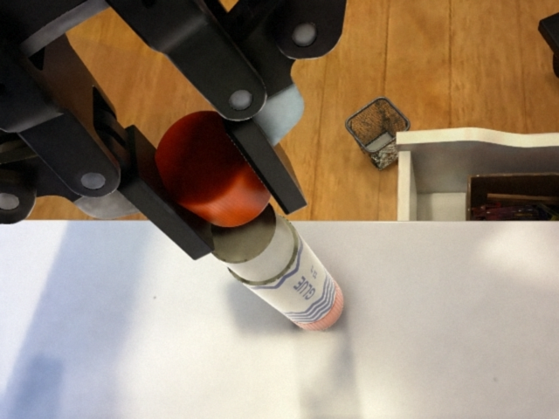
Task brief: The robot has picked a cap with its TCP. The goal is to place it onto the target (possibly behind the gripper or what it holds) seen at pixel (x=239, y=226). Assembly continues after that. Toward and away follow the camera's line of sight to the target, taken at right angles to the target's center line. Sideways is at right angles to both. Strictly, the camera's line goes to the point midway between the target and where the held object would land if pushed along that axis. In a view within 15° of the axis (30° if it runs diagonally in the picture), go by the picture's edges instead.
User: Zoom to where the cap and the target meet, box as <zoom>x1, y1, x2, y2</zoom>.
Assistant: <zoom>130, 90, 330, 290</zoom>
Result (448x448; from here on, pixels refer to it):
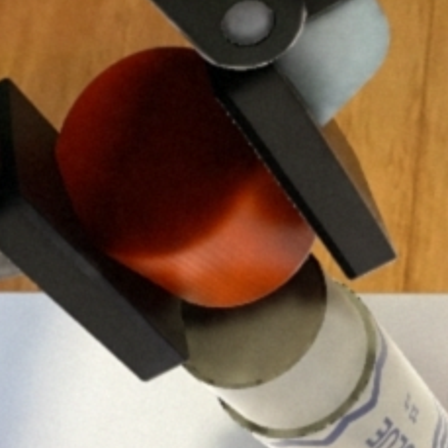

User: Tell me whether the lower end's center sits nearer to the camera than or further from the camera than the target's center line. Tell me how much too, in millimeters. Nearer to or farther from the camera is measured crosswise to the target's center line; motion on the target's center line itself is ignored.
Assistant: Further, 9 mm

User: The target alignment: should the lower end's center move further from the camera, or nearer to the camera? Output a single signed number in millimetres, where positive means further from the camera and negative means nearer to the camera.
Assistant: -9

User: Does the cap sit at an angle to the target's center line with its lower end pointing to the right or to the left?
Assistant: Right

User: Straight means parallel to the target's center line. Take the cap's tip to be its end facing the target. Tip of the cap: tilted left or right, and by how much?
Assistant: Right by 5°

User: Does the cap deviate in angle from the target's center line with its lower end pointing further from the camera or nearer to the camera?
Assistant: Further

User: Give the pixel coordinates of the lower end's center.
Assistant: [229, 210]

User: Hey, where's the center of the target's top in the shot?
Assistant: [245, 306]

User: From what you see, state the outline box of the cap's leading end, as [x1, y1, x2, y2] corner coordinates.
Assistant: [139, 117, 324, 307]

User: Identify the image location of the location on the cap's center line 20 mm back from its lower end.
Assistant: [166, 159]

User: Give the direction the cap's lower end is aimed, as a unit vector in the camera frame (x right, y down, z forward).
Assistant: [0.30, 0.26, 0.92]

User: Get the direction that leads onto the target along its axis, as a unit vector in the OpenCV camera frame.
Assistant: [0.30, 0.39, 0.87]

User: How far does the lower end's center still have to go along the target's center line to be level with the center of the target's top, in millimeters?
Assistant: 7 mm

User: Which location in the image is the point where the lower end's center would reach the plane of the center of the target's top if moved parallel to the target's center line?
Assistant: [247, 231]

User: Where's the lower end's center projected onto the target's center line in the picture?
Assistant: [226, 288]
